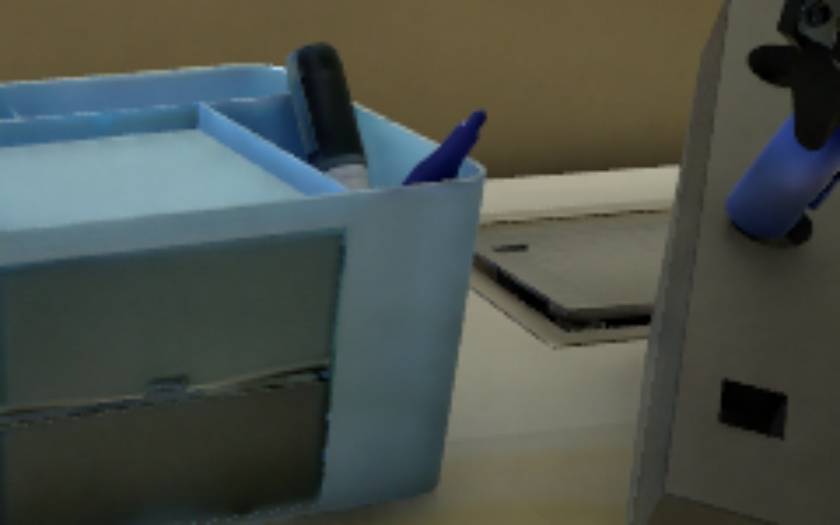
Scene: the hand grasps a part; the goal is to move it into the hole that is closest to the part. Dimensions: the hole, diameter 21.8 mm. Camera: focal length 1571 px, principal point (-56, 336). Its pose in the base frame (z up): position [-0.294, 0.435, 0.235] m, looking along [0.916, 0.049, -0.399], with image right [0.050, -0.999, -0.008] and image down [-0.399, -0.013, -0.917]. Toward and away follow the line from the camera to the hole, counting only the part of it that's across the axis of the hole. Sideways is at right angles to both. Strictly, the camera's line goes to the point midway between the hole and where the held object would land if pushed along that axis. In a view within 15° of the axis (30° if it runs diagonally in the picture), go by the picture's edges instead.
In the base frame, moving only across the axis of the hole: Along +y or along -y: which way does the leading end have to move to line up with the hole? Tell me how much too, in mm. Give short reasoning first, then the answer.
Move right ≈ 3.6 mm, along [-0.49, -0.84, -0.23]
Move farther from the camera ≈ 2.6 mm, along [0.76, -0.54, 0.36]
y: 3.6 × -0.84 + 2.6 × -0.54 = -4.4 mm
Answer: 4.4 mm -y
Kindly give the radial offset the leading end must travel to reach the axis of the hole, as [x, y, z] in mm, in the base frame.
[0.2, -4.5, 0.1]
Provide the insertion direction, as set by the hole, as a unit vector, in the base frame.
[0.42, 0.00, -0.91]
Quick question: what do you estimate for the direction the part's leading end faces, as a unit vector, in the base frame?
[0.55, 0.08, -0.83]
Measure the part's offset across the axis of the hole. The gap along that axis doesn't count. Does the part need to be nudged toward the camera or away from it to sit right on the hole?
Away from it
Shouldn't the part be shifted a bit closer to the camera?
No
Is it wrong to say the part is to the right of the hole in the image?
Yes
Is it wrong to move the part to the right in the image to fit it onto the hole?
No
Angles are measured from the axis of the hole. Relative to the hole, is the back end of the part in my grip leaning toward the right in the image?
Yes
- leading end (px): (758, 213)
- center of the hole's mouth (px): (770, 220)
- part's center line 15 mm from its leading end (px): (785, 179)
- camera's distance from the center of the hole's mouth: 49.3 cm
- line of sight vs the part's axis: 47°
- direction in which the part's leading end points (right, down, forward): [-0.05, 0.54, 0.84]
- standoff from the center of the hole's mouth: 2.8 mm
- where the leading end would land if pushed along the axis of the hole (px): (754, 220)
